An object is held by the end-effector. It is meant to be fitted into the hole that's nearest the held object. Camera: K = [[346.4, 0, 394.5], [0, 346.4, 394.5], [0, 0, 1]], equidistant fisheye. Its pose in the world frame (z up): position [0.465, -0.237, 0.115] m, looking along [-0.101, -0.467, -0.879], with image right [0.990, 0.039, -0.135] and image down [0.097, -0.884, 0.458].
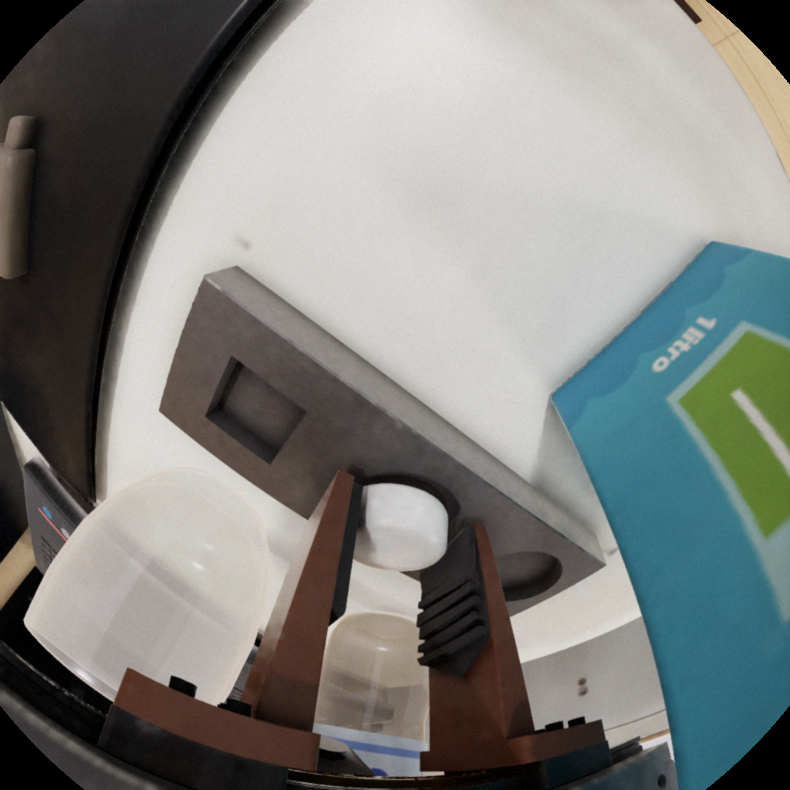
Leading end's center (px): (394, 515)
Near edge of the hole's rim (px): (410, 473)
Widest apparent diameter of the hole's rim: 116 px
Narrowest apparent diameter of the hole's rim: 77 px
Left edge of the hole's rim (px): (345, 505)
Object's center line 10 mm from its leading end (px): (390, 544)
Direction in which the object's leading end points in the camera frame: [0.11, -0.60, 0.79]
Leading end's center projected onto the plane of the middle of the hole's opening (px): (396, 506)
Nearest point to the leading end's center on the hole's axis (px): (401, 525)
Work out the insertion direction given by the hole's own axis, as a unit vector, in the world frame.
[0.00, 0.00, -1.00]
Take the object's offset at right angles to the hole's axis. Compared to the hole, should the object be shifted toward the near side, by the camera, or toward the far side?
Toward the far side, 4.3 mm.
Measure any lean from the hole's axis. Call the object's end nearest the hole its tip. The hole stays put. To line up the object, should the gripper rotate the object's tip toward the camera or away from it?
Rotate the tip 9° away from the camera.
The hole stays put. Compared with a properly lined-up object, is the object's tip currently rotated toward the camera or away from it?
The tip is rotated 9° toward the camera.
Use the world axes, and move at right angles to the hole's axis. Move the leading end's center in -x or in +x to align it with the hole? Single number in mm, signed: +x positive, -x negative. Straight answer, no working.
2.2
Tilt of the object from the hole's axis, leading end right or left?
Left
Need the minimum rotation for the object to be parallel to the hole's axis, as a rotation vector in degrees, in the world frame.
[-10, -2, 0]
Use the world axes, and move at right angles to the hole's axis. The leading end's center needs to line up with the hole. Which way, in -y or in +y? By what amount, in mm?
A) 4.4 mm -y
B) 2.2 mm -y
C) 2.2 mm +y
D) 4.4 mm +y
A
